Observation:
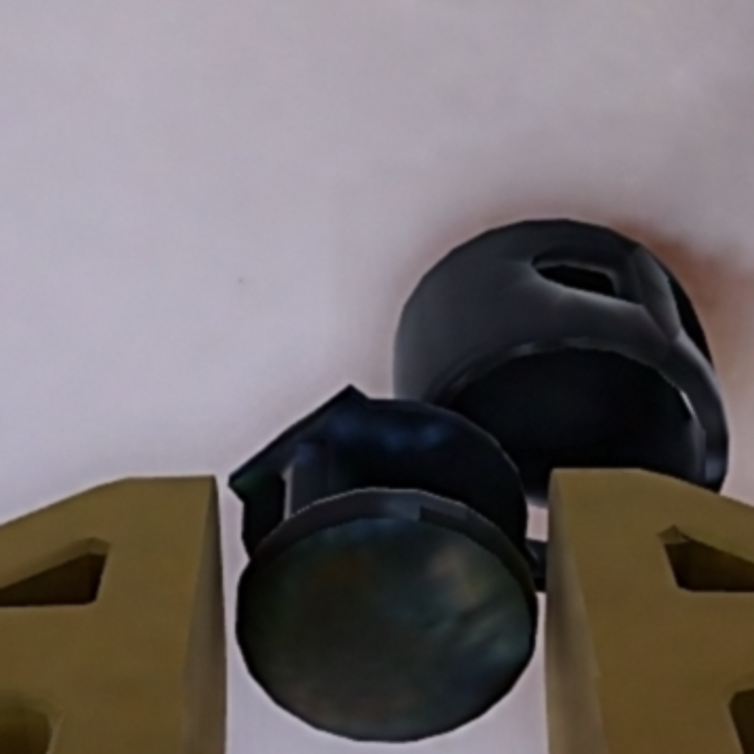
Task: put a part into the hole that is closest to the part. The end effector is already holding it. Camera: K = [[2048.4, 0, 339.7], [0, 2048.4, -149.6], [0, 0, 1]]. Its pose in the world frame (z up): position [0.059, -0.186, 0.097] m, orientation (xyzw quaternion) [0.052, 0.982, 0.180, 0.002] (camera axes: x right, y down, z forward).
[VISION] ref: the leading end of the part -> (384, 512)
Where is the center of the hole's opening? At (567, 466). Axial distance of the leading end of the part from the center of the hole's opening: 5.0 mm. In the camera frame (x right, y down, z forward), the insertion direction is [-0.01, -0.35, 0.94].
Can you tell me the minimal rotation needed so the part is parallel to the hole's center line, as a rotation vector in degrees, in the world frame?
[1, -1, 0]

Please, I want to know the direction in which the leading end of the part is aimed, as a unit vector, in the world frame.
[-0.02, -0.03, -1.00]

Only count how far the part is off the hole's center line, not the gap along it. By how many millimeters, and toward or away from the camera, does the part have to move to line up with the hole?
2.5 mm away from the camera.

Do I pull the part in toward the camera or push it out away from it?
Push it out away from the camera, 2.5 mm.

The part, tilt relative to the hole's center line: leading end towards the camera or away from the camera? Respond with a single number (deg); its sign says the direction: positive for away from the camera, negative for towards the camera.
-1

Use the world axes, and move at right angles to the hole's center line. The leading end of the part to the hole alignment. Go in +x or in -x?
-x

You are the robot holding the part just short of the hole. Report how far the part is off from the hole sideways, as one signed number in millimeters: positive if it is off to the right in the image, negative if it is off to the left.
-8.9 mm

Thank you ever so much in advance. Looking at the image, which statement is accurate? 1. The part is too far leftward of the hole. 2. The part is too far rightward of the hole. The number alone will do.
1
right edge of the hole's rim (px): (704, 451)
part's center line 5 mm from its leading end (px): (385, 589)
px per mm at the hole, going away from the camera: 16.9
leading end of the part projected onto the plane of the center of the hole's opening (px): (380, 444)
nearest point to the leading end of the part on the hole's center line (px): (579, 535)
